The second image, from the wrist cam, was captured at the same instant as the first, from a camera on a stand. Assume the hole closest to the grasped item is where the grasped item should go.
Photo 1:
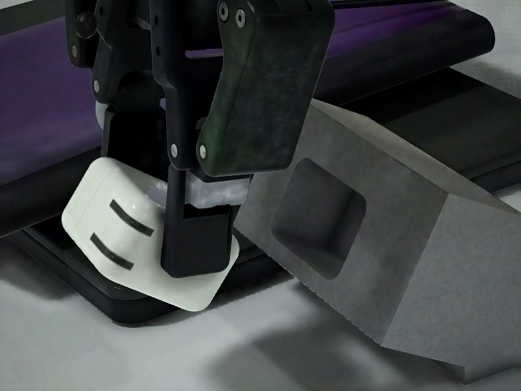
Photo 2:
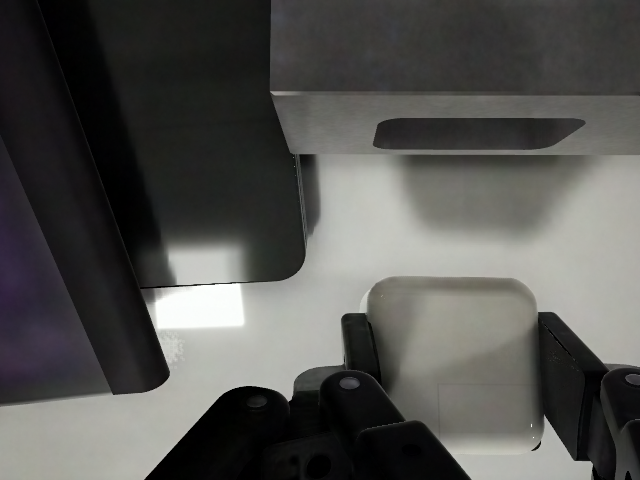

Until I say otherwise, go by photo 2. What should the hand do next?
Swing the grasped item's tail end 6.6° further from the camera, pivoting on its leading end. Twist it 3.7° anticlockwise, as seen from its tail end. Move the grasped item 8 mm to the right and 23 mm nearer to the camera. Then slide it straight in.
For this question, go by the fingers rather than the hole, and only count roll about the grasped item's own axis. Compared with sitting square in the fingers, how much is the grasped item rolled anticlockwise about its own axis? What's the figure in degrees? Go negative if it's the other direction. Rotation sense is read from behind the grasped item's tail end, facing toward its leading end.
-2.6
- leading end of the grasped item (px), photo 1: [202, 255]
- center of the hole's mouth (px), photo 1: [317, 217]
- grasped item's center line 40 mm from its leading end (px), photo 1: [107, 216]
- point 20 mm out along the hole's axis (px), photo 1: [271, 204]
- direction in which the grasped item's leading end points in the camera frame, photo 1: [0.74, 0.34, 0.58]
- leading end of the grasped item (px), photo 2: [443, 281]
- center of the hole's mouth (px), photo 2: [471, 135]
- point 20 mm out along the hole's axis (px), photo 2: [472, 216]
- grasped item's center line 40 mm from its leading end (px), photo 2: [447, 429]
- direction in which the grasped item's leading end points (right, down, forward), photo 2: [0.01, -0.98, 0.20]
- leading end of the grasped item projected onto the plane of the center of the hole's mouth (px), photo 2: [442, 156]
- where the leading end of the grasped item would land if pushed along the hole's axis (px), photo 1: [285, 277]
